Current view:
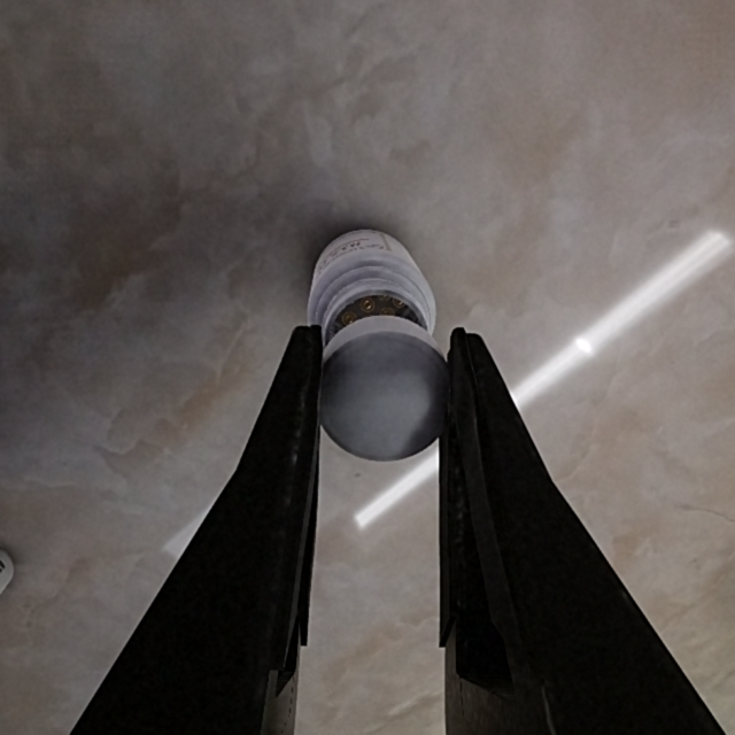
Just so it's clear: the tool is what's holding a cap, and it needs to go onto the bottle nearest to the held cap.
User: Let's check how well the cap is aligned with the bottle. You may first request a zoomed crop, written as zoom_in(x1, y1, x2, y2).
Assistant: zoom_in(280, 250, 550, 520)
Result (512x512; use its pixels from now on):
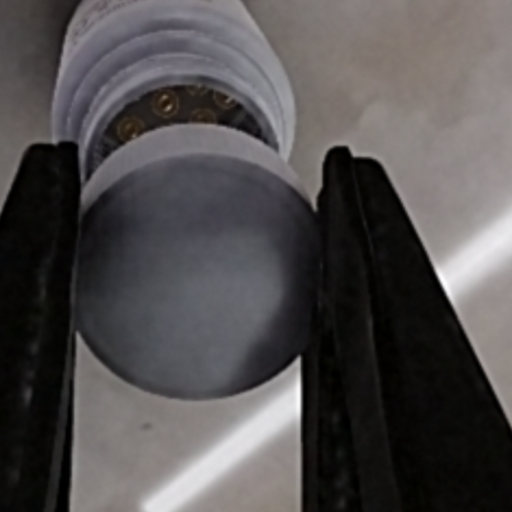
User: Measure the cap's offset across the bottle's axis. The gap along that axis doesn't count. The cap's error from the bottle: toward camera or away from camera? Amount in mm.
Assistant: Away from camera, 6 mm.
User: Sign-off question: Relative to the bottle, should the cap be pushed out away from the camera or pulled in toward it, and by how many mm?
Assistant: In toward the camera, 6 mm
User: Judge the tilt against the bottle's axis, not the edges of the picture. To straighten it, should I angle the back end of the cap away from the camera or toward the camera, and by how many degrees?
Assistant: Away from the camera, 4.6 degrees
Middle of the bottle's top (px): (182, 172)
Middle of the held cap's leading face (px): (193, 242)
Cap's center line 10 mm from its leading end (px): (198, 274)
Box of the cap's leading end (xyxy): [72, 123, 315, 351]
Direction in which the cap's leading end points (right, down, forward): [-0.02, -0.33, 0.94]
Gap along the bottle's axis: 8 mm
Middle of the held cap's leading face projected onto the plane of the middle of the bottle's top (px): (188, 216)
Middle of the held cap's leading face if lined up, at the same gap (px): (187, 195)
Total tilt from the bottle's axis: 4.7 deg
